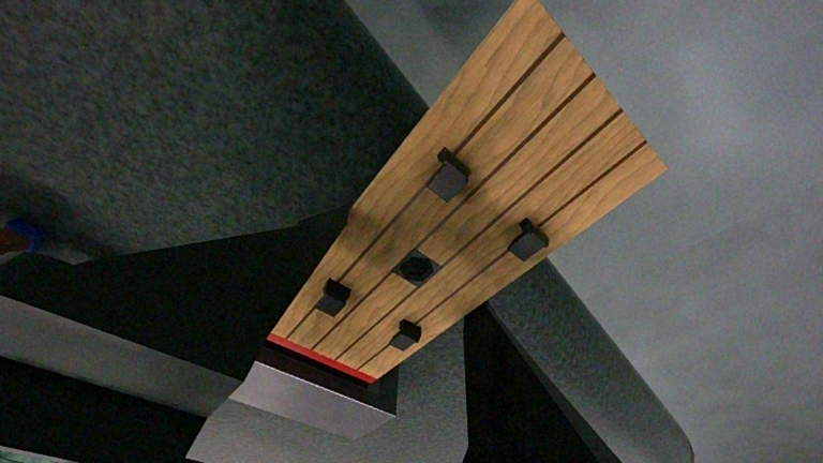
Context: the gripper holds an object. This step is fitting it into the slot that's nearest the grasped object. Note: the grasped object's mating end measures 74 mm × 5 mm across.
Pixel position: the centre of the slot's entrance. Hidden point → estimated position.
(314, 360)
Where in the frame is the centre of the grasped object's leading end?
(318, 356)
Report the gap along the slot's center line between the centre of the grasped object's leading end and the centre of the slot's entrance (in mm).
8.2 mm
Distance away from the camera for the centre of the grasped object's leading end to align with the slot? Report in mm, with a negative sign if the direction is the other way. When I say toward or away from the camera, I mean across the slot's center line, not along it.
2.4
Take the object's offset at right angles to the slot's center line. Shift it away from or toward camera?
Away
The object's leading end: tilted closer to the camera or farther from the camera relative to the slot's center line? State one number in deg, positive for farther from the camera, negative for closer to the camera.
-1
